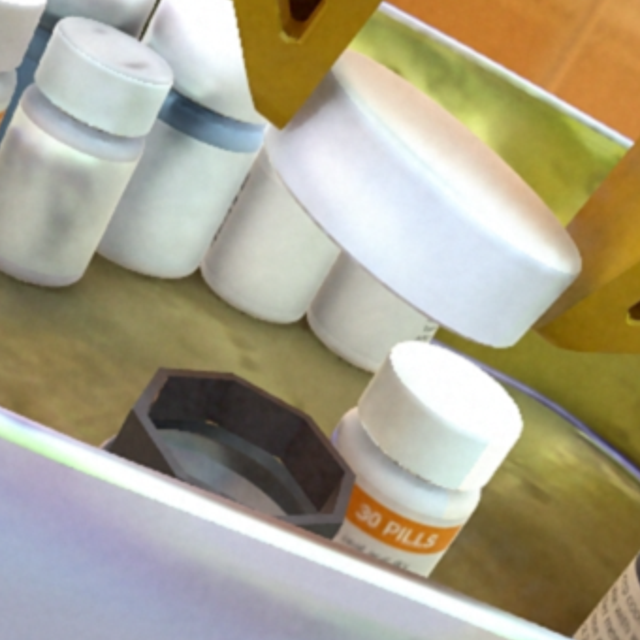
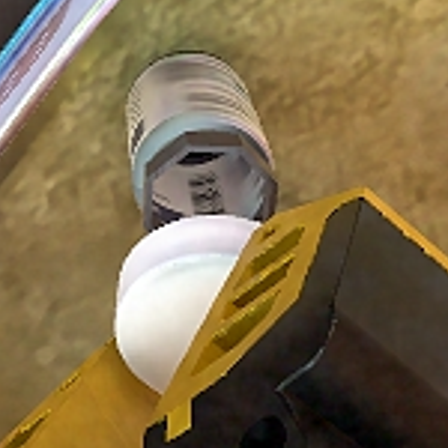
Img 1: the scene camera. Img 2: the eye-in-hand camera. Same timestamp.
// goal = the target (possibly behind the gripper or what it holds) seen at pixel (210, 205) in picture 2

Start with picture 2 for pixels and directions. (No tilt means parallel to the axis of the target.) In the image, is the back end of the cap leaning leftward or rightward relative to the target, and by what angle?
Leftward, 6.9°

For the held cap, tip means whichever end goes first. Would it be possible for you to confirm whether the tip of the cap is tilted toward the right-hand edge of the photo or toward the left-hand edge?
It is tilted toward the right-hand edge.

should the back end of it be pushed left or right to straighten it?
right

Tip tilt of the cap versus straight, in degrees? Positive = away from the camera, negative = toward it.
-7.6°

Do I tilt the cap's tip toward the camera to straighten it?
No.

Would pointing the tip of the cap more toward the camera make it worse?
Yes

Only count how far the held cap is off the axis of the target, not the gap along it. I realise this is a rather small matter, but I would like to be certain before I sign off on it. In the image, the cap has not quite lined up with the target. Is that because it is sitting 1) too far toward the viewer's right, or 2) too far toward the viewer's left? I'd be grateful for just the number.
2

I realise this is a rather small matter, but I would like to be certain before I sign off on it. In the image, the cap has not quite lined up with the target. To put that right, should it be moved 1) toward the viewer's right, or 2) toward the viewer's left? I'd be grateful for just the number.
1
